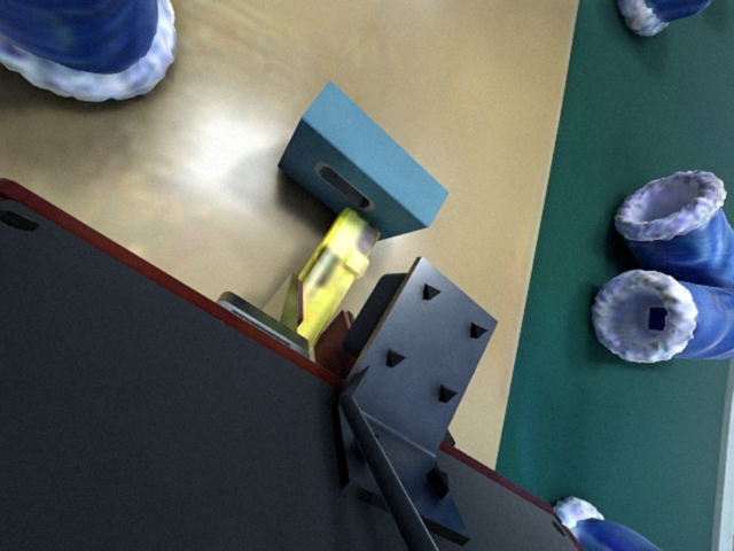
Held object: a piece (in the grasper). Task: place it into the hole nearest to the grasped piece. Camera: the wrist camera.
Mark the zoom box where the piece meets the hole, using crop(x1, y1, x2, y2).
crop(210, 100, 440, 330)
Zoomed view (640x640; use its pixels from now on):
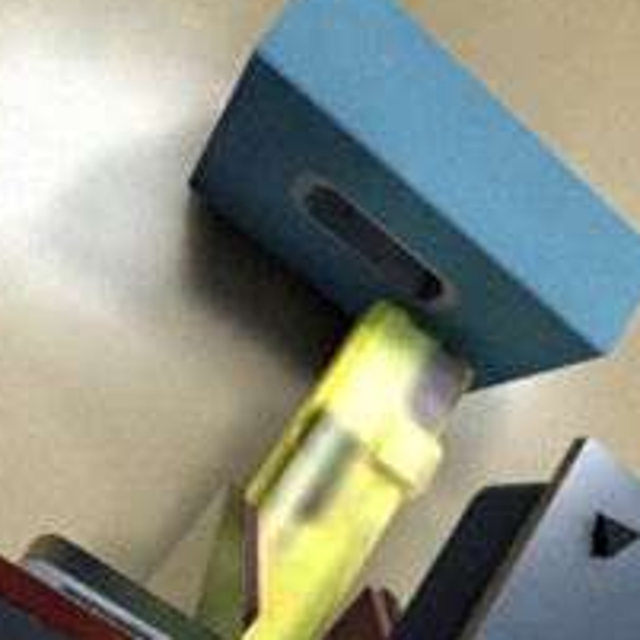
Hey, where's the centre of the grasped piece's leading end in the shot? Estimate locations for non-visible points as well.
[425, 335]
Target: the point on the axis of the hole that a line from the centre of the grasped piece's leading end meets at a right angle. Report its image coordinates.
[367, 256]
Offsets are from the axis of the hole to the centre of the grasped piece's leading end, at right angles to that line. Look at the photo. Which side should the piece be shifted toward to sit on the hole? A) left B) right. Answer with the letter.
A
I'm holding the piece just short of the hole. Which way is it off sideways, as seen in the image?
Right.
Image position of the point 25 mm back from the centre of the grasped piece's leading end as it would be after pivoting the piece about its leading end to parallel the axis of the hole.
[358, 440]
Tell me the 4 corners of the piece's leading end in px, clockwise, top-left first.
[370, 302], [387, 293], [479, 369], [460, 374]
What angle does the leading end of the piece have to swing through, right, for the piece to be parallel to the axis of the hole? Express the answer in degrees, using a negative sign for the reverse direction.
1
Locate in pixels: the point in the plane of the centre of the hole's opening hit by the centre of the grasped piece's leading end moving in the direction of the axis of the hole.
[431, 326]
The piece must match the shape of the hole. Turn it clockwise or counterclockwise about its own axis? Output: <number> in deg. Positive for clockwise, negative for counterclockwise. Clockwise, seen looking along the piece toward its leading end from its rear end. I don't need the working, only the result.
-2
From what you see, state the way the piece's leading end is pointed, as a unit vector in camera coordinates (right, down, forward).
[0.49, -0.83, 0.25]
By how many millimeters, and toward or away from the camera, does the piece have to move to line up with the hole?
14.9 mm toward the camera.
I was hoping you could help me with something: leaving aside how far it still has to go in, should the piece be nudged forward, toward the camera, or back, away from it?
forward
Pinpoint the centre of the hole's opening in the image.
[374, 246]
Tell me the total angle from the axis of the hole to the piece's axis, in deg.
1
